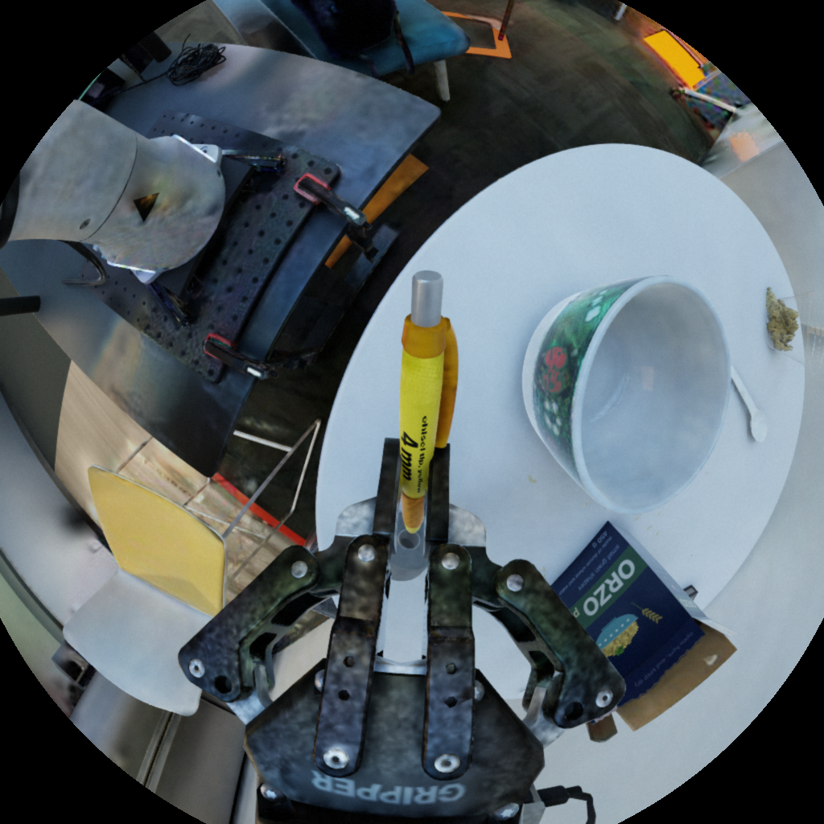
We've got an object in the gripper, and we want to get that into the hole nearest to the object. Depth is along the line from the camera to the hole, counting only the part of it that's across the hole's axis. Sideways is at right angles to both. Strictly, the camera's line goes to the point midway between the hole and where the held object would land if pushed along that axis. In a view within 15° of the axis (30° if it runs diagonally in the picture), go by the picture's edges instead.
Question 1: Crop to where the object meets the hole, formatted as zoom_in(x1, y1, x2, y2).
zoom_in(350, 500, 450, 600)
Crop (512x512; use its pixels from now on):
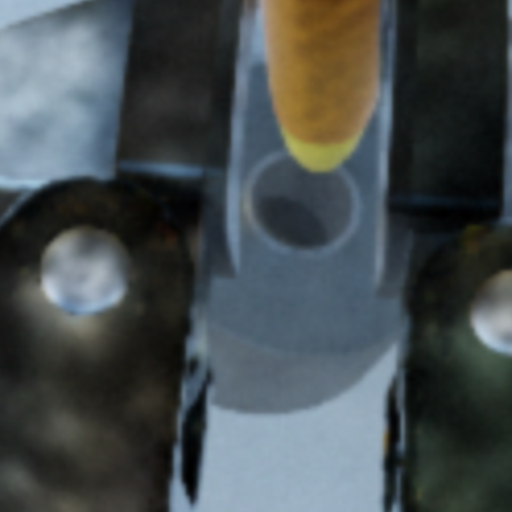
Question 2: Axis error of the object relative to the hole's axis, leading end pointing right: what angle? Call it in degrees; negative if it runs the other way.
+8.7
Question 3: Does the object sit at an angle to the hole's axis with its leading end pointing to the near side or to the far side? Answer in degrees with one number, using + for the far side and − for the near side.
+8.2
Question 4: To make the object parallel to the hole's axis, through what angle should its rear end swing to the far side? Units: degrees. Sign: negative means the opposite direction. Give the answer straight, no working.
+8.2
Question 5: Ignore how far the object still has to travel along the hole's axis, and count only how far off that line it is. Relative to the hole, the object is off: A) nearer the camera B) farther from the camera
B
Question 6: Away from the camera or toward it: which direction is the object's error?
Away from the camera.
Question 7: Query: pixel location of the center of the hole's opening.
x=302, y=201
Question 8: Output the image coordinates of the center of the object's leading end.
x=319, y=151
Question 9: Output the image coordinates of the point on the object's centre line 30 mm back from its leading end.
x=326, y=37
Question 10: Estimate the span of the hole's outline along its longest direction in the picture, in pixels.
104 px
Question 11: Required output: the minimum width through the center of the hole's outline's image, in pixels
91 px
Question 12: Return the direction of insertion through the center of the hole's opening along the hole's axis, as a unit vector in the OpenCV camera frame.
[-0.22, 0.69, 0.69]
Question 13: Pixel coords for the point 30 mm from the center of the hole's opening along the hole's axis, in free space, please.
x=367, y=88
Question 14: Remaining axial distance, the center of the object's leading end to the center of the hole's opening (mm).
10.4 mm
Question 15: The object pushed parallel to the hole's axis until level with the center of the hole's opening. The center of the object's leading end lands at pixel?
x=299, y=187
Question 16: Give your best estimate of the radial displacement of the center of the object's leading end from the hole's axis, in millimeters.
1.8 mm
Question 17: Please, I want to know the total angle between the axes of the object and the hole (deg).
11.9°
